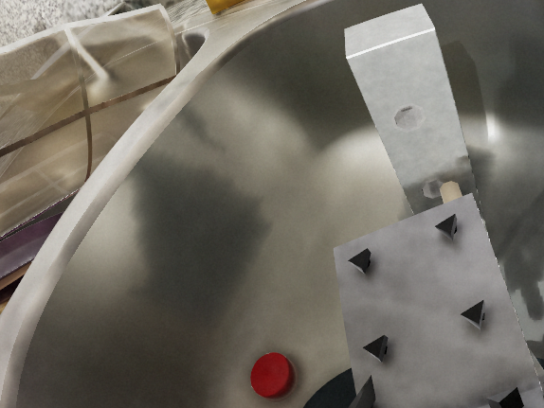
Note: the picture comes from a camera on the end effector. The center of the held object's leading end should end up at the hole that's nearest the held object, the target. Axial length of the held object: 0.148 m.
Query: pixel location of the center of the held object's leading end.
(449, 188)

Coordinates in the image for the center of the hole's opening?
(434, 189)

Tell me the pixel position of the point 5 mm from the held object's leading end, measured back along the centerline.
(451, 195)

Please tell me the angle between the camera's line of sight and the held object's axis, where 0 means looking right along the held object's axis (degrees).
44°

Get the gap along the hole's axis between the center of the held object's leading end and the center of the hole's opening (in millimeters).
5.2 mm

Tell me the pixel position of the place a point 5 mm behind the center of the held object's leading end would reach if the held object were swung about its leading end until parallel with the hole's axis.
(451, 195)

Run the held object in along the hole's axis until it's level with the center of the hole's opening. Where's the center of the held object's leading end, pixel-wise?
(447, 182)
